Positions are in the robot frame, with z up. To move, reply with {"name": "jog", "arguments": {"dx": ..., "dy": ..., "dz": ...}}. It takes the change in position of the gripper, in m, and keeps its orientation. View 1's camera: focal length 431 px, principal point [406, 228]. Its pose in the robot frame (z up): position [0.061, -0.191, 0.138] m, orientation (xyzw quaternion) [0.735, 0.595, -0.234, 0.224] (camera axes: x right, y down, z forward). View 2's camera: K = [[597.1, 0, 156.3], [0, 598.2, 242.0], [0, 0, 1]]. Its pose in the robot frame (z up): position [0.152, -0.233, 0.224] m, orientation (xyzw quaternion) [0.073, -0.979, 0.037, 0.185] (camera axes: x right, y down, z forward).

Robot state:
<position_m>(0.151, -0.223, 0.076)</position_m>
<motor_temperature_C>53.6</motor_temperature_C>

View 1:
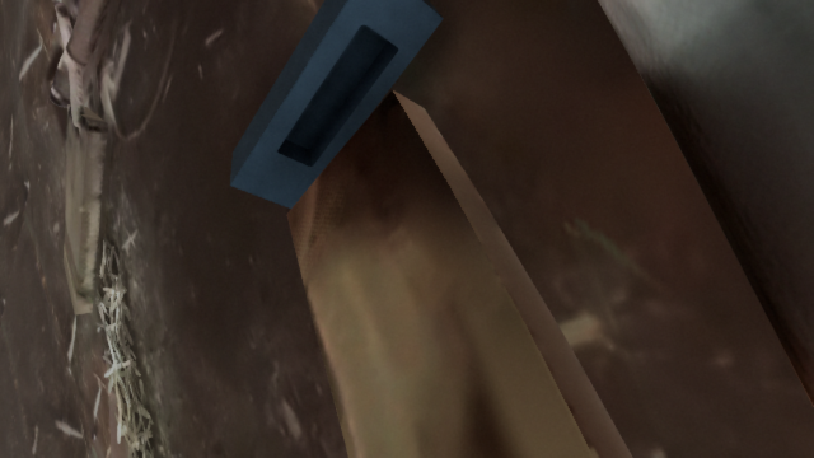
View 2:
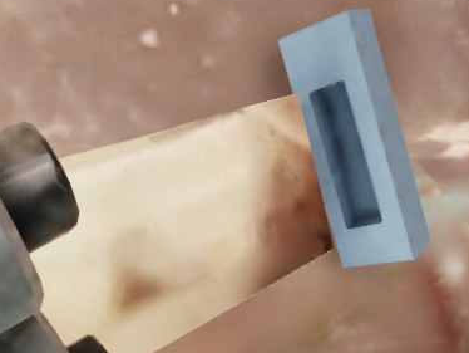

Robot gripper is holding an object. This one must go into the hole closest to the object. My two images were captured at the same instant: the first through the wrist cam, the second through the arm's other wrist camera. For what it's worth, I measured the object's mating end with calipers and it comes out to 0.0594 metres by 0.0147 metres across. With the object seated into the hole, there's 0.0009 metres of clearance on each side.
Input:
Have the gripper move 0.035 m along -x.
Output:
{"name": "jog", "arguments": {"dx": -0.035, "dy": 0.000, "dz": 0.000}}
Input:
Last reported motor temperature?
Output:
53.6 C
